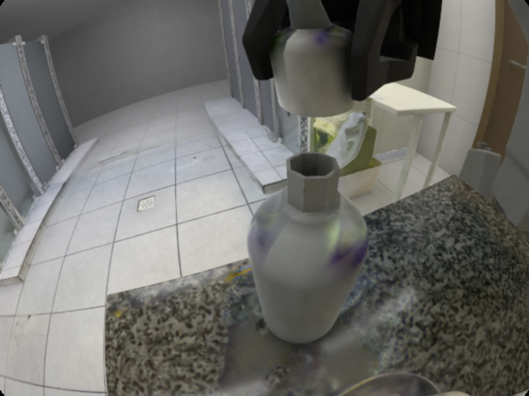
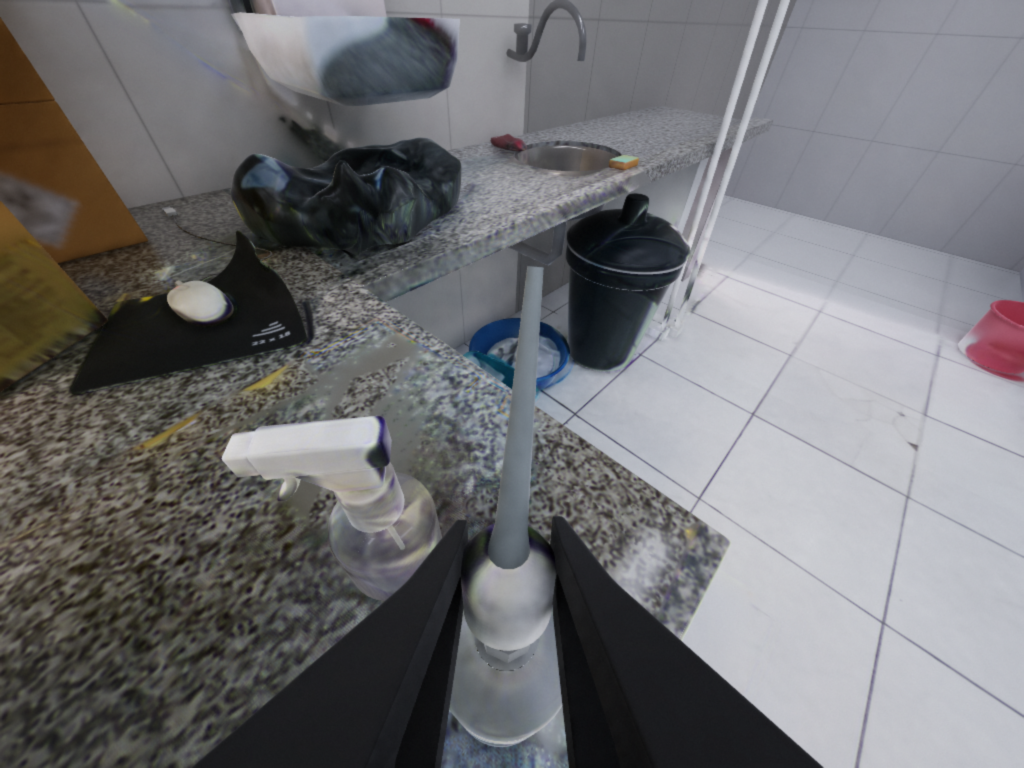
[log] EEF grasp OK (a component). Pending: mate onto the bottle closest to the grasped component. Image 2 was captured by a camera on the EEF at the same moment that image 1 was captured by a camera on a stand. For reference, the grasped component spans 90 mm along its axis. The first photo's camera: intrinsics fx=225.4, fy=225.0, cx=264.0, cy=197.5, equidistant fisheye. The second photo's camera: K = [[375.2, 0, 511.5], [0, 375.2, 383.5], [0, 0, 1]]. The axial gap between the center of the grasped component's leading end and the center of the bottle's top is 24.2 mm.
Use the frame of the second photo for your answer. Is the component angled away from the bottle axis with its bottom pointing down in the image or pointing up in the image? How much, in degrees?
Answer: Down, 14 degrees
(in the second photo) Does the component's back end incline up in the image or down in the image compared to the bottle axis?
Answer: Up
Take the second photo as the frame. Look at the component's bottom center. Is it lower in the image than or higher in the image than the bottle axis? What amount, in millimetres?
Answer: Lower, 1.6 mm
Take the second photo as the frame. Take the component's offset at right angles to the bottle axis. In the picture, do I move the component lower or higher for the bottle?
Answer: Move it higher in the picture.
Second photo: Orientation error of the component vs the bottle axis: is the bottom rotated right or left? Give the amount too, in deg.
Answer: Right, 1 degree
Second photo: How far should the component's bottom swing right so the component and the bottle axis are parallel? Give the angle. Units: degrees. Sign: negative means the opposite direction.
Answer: -1
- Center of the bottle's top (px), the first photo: [312, 163]
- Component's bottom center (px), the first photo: [317, 96]
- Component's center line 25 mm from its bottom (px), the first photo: [310, 18]
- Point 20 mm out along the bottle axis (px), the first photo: [313, 110]
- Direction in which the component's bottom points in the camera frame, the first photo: [0.18, 0.60, 0.78]
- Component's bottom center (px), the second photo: [507, 601]
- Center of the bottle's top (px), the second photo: [508, 617]
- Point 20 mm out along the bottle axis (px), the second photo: [509, 599]
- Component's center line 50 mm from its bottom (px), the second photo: [510, 471]
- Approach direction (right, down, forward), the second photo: [-0.04, 0.71, 0.71]
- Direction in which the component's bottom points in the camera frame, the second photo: [-0.02, 0.86, 0.51]
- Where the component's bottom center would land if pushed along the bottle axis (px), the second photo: [505, 623]
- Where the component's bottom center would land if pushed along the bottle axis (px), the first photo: [315, 162]
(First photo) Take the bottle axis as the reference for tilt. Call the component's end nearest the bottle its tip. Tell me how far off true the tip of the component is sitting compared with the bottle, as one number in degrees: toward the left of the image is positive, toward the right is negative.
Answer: -3°
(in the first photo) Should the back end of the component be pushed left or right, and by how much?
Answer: Right, 3°
